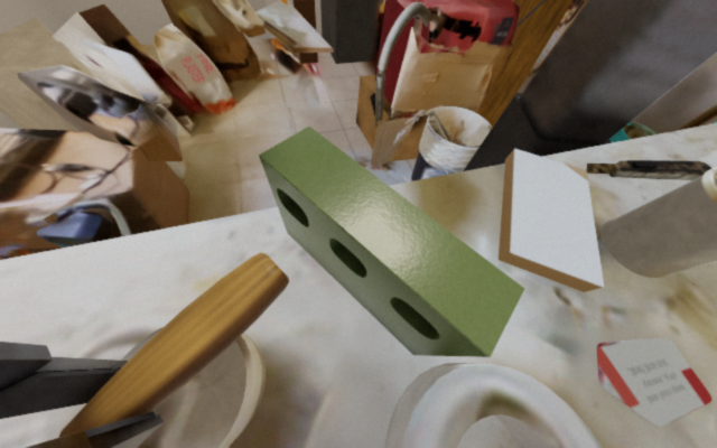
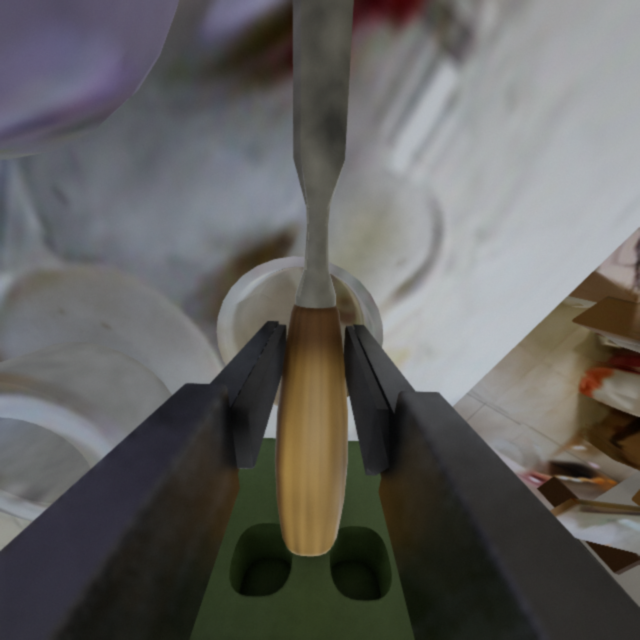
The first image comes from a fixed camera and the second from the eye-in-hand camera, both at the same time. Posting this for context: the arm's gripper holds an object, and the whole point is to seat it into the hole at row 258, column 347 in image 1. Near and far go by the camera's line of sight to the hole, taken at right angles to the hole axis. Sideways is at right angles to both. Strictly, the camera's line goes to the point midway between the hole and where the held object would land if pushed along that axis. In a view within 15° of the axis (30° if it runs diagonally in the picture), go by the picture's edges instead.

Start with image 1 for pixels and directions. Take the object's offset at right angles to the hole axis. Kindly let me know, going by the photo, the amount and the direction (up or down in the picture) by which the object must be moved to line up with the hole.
Down, 24.8 mm

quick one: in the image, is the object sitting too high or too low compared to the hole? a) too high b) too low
a

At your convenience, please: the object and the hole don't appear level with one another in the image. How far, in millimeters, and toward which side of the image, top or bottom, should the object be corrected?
Toward the bottom, 24.8 mm

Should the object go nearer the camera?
Yes

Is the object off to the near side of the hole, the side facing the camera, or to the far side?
far

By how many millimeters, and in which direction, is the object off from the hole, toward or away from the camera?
3.4 mm away from the camera

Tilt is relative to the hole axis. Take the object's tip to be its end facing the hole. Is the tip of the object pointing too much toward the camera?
Yes
